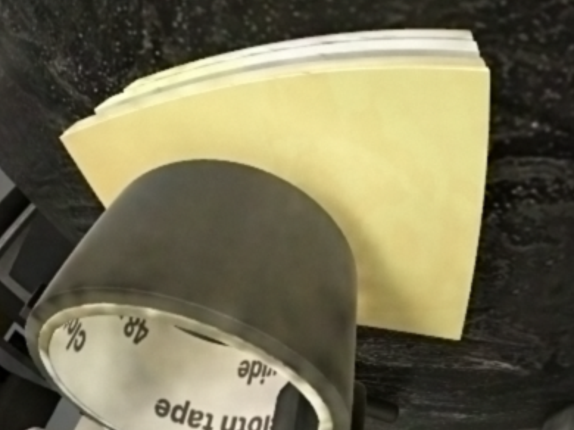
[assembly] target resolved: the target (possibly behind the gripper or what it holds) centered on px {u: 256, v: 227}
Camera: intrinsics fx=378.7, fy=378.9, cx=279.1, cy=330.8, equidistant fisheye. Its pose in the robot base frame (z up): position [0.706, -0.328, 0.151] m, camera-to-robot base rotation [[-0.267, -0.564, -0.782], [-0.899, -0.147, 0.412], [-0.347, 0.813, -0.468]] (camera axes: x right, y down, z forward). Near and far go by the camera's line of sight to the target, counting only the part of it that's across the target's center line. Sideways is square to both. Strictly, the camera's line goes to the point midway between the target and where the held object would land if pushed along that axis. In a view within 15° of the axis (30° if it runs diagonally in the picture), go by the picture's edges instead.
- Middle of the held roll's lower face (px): [222, 280]
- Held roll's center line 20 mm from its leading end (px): [205, 325]
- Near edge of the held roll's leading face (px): [278, 176]
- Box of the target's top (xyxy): [56, 69, 491, 341]
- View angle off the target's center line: 50°
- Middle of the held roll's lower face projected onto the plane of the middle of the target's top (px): [253, 226]
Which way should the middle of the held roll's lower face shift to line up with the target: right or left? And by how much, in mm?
Right, 1.0 mm
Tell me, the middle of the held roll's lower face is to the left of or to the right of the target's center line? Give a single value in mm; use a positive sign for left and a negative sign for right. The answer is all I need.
1.0
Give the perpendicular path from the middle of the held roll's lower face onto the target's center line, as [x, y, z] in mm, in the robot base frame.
[-0.3, -1.1, 0.0]
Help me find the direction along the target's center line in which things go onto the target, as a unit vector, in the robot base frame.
[0.00, 0.00, -1.00]
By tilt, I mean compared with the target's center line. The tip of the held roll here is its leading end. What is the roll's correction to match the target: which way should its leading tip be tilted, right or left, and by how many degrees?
Right, 7 degrees
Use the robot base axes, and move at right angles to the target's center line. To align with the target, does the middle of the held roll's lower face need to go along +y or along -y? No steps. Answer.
-y
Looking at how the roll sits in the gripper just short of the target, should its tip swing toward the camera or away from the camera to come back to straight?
Its tip should swing 12° toward the camera.
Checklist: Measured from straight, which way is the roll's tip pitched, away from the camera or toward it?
The tip is pitched 12° away from the camera.
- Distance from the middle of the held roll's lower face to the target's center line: 1.1 mm
